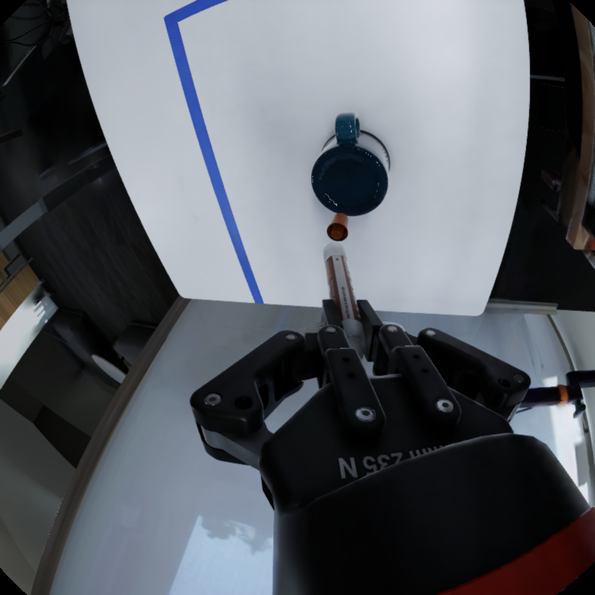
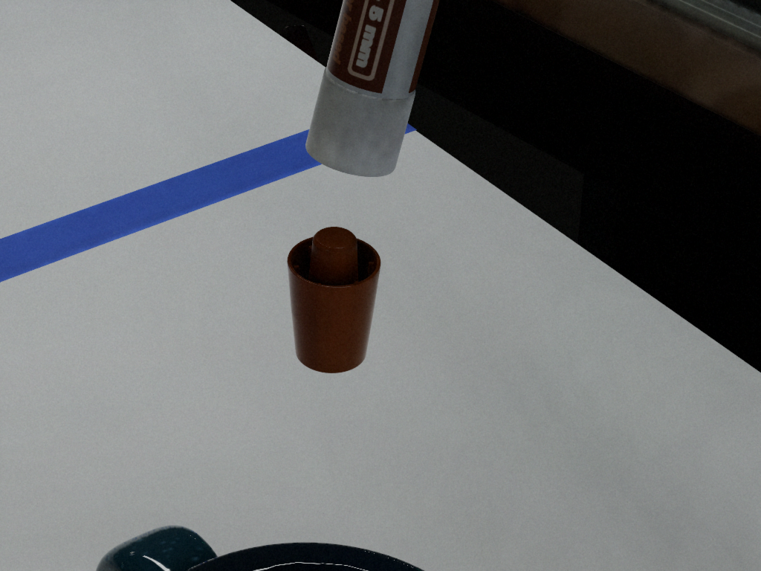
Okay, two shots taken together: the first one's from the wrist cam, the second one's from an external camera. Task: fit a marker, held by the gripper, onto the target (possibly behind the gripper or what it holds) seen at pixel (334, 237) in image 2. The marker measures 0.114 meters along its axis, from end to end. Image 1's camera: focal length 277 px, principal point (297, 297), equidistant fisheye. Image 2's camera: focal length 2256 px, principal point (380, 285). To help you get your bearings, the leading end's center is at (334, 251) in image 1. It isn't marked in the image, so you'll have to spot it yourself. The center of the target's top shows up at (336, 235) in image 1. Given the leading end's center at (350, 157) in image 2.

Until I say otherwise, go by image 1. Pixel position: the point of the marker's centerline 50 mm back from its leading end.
(341, 293)
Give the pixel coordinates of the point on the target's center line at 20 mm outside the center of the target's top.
(332, 248)
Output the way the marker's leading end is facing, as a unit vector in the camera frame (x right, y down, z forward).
[0.00, -0.67, 0.74]
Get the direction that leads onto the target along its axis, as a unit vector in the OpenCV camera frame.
[0.26, -0.69, 0.68]
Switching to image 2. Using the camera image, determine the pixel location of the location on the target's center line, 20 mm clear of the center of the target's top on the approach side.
(337, 151)
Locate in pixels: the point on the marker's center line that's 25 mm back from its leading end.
(381, 37)
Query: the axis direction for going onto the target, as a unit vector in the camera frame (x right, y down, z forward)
[-0.04, 0.81, 0.58]
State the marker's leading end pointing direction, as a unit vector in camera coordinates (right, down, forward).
[-0.24, 0.88, 0.41]
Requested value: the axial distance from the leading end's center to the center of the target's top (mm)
20.0 mm
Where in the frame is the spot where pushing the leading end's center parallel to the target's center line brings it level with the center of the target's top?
(347, 242)
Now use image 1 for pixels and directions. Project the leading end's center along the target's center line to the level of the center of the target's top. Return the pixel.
(337, 238)
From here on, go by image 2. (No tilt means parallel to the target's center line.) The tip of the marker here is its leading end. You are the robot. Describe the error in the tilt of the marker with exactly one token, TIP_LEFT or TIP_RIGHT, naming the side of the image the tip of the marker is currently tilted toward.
TIP_LEFT
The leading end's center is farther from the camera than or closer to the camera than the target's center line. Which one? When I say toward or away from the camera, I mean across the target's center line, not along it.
Closer
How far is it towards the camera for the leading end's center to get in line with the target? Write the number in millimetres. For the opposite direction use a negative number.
-1.9
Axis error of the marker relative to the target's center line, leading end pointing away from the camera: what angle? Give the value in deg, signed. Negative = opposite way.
-10.2
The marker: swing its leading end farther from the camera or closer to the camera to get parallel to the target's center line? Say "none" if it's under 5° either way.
Farther
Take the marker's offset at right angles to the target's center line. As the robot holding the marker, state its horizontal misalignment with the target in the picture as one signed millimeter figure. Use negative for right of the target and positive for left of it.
-2.4 mm
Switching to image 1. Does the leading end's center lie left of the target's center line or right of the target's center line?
Right
